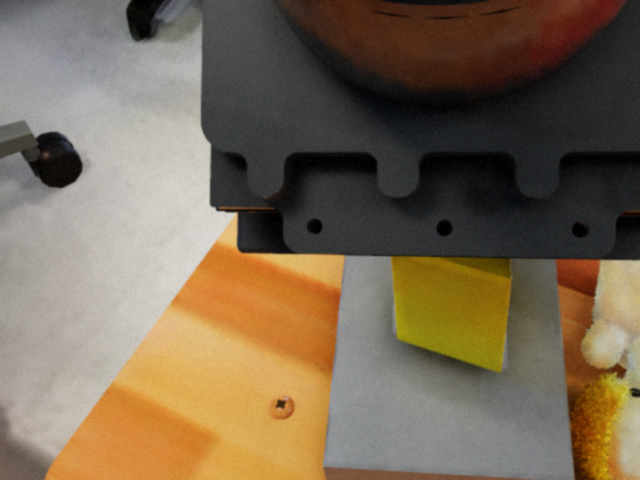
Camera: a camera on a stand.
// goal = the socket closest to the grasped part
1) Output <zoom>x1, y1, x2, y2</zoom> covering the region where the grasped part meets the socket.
<zoom>270, 140, 580, 450</zoom>
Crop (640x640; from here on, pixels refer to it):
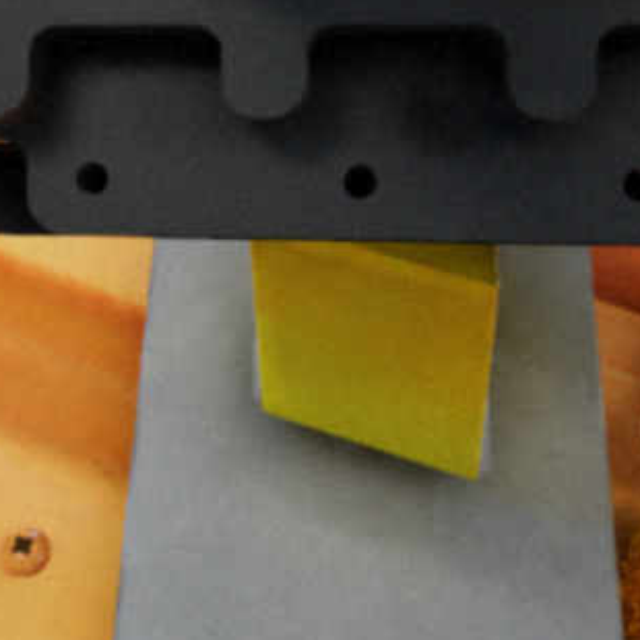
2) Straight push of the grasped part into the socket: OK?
Not yet. Swing the grasped part's upper end 3° toward the viewer, pivoting on its bottom. Shift the grasped part 5.3 mm away from the viewer. Then guide it straight in.
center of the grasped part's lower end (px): (368, 322)
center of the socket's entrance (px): (369, 300)
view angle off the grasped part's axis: 36°
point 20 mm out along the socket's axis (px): (373, 212)
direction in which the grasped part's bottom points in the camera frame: [0.11, 0.64, 0.76]
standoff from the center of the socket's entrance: 2.5 mm
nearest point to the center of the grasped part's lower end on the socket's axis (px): (370, 289)
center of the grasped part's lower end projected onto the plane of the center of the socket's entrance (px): (368, 332)
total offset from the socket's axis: 5.3 mm
